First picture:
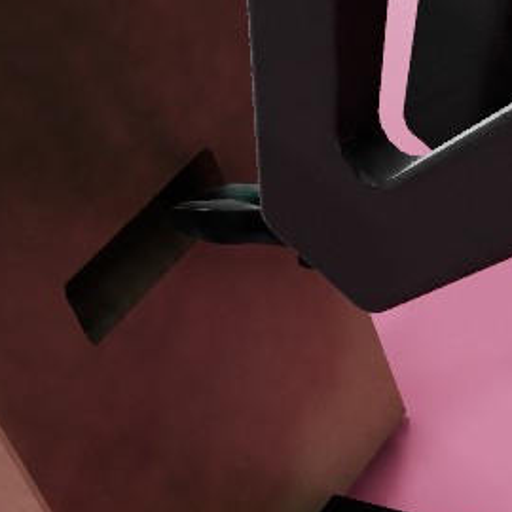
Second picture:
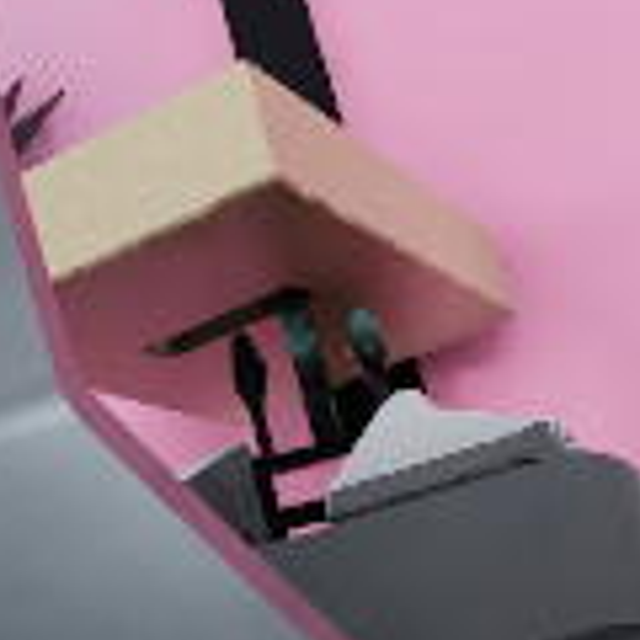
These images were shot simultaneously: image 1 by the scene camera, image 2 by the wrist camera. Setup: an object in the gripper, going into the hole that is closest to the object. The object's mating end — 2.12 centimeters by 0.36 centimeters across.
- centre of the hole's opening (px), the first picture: (152, 243)
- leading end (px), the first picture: (215, 200)
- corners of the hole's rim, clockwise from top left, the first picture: (61, 288), (208, 143), (233, 203), (93, 349)
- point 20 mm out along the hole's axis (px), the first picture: (304, 258)
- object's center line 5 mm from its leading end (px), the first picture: (250, 203)
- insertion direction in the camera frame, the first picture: [-0.72, -0.12, 0.69]
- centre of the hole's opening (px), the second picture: (227, 323)
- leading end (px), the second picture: (293, 304)
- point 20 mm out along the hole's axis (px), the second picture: (262, 458)
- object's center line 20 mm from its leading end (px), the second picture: (329, 440)
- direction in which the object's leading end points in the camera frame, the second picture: [-0.26, -0.88, 0.39]
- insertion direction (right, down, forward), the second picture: [-0.28, -0.88, 0.39]
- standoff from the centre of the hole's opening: 0.001 m
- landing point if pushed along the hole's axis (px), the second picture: (292, 299)
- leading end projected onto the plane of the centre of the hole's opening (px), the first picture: (211, 200)
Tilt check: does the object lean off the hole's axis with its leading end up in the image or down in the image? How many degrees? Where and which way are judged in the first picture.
up, 0.6°
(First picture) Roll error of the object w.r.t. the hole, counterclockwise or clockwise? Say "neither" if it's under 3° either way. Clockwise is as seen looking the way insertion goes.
clockwise
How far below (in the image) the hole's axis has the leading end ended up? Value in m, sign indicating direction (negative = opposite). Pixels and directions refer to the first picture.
-0.005
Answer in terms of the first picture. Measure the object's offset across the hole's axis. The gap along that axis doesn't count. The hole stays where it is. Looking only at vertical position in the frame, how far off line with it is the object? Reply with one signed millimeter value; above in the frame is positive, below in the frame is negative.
+5 mm
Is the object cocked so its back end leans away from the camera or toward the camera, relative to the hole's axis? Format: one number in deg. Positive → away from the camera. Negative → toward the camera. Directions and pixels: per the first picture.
-0.7
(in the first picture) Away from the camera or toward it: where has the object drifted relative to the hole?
Away from it
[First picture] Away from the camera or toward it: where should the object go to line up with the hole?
Toward it
